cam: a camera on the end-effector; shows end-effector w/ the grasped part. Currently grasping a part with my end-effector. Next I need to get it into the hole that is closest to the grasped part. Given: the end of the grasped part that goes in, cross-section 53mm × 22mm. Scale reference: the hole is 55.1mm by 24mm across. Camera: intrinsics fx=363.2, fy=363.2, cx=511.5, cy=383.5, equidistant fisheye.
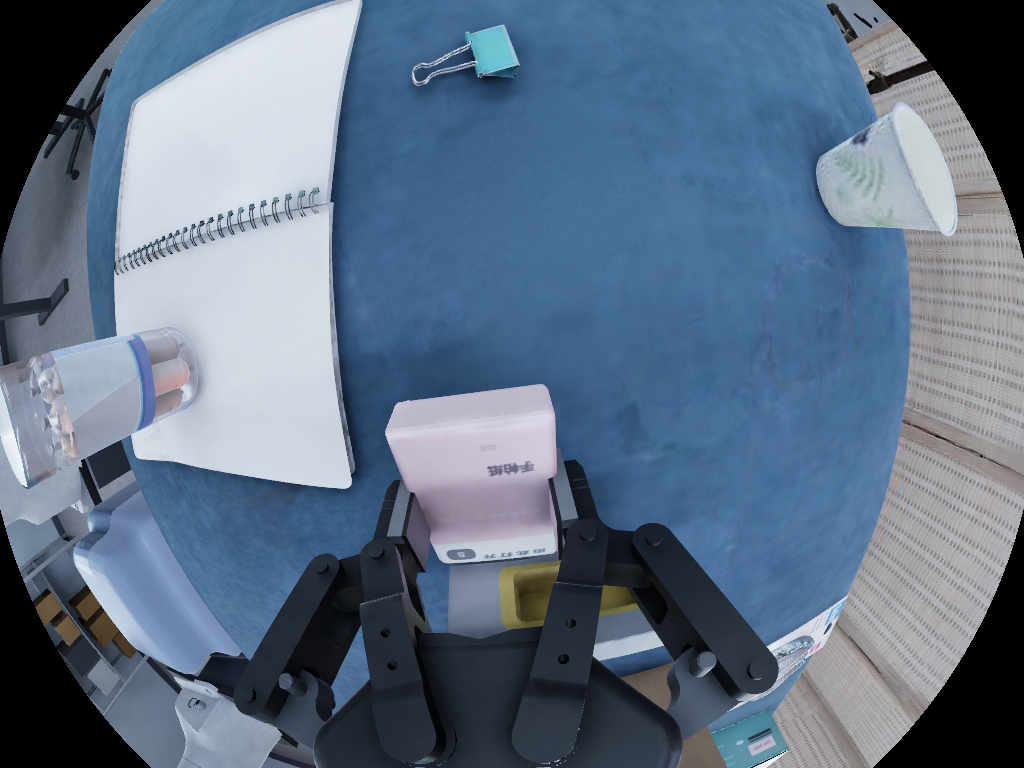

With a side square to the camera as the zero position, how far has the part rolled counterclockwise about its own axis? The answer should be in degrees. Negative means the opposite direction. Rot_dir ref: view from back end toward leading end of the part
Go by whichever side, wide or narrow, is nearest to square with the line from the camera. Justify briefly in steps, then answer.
Across its leading end, its midline runs from (444, 547) to (554, 535)
Square to the camera, that would run from (444, 554) to (552, 528)
So it's rolled about 10° clockwise
So: -10

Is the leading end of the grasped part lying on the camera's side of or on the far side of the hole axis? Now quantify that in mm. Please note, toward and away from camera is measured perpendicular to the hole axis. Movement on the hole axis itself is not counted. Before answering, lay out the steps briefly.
Leading end at (498, 542), hole at (581, 587)
Gap along the axis ≈ 1.2 mm
Pushed straight in, it lands at (499, 544)
Its miss has a component of 53.9 px away from the camera
Scale that way ≈ 2.0 px/mm
Offset = 53.9 / 2.0 = 27.0 mm
So: 27.0 mm to the far side

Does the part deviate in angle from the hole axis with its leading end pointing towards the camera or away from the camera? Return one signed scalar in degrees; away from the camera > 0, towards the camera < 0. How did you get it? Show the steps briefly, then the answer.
If it were straight, the part would be seen about 31° from end-on
It's seen about 36° from end-on
Its back end leans 36 - 31 = 5° away from the camera, so its leading end points towards the camera
So: -5

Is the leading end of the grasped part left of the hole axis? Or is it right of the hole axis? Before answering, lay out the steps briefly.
Leading end at (498, 542), hole at (581, 587)
Gap along the axis ≈ 1.2 mm
Pushed straight in, it lands at (499, 544)
Its miss has a component of 76.3 px left
Scale that way ≈ 2.33 px/mm
Offset = 76.3 / 2.33 = 32.7 mm
So: Left

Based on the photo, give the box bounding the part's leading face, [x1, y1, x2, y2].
[442, 518, 558, 565]

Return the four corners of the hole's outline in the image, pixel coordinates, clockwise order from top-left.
(512, 571), (637, 551), (652, 599), (516, 622)

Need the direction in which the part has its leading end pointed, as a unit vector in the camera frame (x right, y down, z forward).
[0.12, 0.86, 0.49]

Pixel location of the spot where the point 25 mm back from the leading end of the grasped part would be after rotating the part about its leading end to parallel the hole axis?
(490, 511)
